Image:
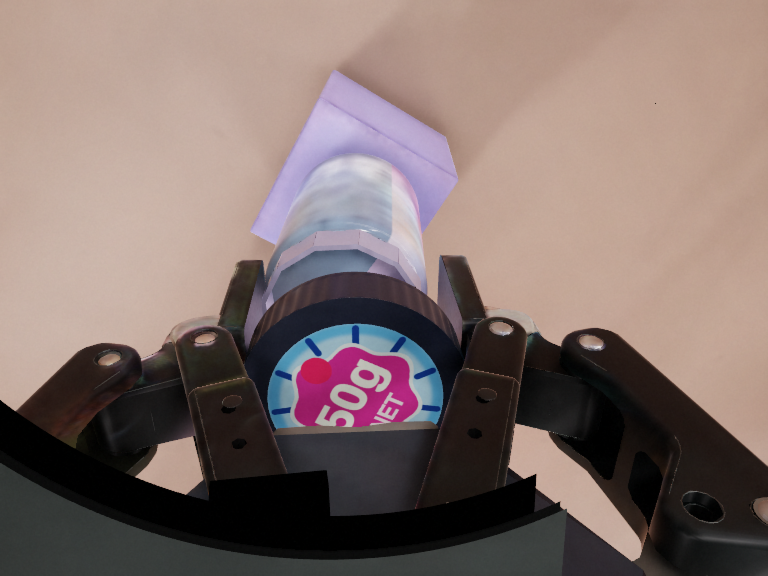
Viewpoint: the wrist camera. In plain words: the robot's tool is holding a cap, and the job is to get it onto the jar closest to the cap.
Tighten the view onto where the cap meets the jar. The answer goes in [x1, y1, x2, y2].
[120, 200, 460, 540]
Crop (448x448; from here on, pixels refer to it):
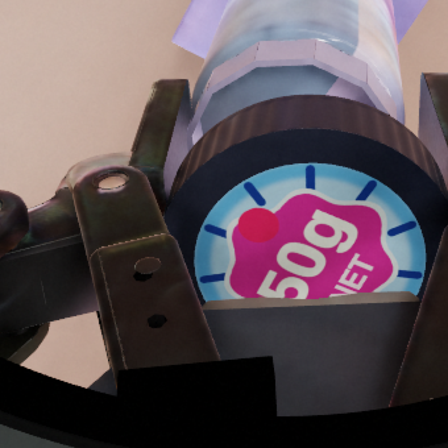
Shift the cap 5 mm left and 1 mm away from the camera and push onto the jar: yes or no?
No. Tilt the cap's rear end 3° left and 4° away from the camera, pivoting on its leading end. Then make that move, and push it straight on.
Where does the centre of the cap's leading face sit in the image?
(309, 221)
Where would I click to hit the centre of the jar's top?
(294, 154)
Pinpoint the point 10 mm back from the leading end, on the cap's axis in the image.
(310, 253)
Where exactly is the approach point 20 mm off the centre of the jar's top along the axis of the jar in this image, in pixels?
(286, 210)
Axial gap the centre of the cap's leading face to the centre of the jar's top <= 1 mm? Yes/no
No
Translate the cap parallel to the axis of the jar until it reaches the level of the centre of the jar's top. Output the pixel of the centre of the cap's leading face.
(315, 154)
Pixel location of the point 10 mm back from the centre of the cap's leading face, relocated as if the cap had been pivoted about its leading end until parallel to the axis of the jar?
(306, 256)
